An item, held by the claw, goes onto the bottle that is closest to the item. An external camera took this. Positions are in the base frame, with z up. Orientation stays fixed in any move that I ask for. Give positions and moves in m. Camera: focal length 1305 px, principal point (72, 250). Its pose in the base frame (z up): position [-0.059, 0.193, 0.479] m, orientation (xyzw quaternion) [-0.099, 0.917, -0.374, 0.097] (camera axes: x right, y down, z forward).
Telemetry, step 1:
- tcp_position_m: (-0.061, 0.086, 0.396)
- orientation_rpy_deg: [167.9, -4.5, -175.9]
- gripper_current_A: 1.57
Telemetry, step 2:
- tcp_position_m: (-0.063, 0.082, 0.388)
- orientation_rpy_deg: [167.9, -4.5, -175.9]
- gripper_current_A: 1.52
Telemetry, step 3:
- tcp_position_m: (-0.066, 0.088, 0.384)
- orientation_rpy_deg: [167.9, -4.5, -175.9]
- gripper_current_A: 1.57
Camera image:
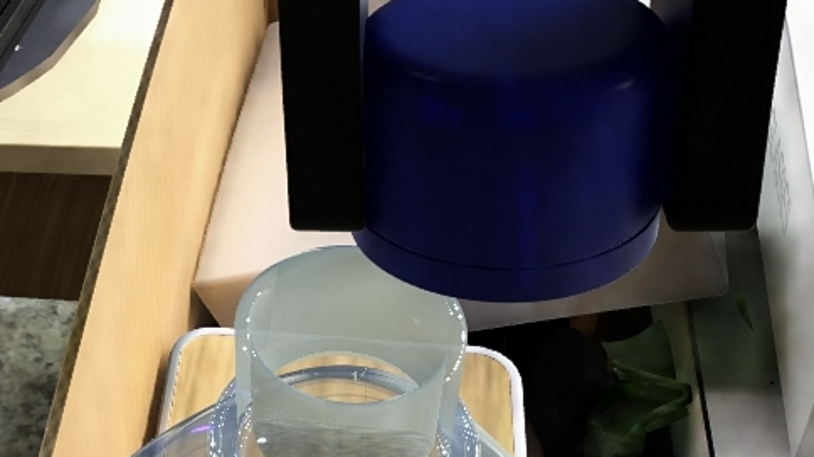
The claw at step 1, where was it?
(-0.061, 0.086, 0.396)
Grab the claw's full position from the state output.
(-0.066, 0.088, 0.384)
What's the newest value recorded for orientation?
[167.9, -4.5, -175.9]
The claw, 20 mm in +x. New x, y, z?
(-0.046, 0.088, 0.384)
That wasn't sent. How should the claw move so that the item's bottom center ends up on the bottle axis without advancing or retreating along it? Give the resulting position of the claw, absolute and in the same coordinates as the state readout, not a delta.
(-0.052, 0.094, 0.384)
